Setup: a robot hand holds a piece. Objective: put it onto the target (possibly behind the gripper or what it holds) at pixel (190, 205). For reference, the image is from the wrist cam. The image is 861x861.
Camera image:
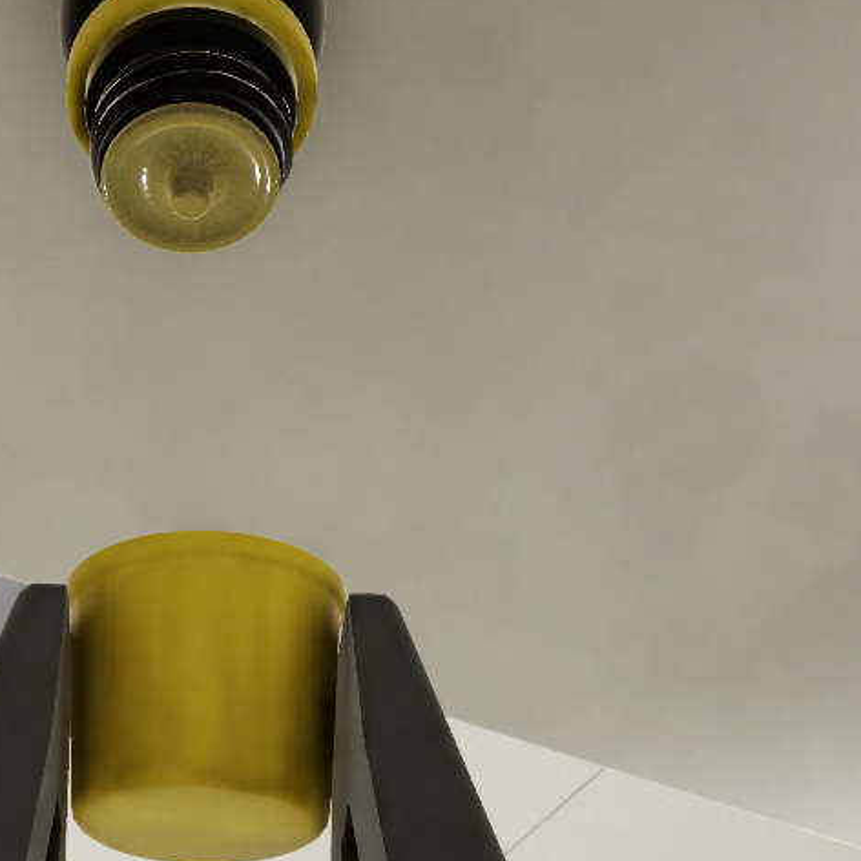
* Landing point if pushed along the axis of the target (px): [206, 279]
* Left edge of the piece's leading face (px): [65, 592]
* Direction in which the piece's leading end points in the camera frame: [0.04, -0.91, 0.41]
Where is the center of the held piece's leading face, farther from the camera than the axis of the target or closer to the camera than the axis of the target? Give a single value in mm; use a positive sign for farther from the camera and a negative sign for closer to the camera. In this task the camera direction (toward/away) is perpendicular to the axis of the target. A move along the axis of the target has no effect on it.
8.2
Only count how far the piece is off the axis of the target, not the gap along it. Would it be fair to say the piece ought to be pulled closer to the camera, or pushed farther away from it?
pulled
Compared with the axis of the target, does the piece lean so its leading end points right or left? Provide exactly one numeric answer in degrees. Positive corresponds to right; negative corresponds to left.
1
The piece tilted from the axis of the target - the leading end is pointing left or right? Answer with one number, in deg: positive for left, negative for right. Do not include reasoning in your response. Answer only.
-1
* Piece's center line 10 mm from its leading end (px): [202, 714]
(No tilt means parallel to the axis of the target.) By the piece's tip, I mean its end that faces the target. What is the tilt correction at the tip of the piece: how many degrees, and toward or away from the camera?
14° away from the camera
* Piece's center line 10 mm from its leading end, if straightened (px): [205, 698]
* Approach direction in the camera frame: [0.03, -0.78, 0.62]
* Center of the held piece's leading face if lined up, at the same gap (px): [186, 524]
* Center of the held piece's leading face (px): [205, 595]
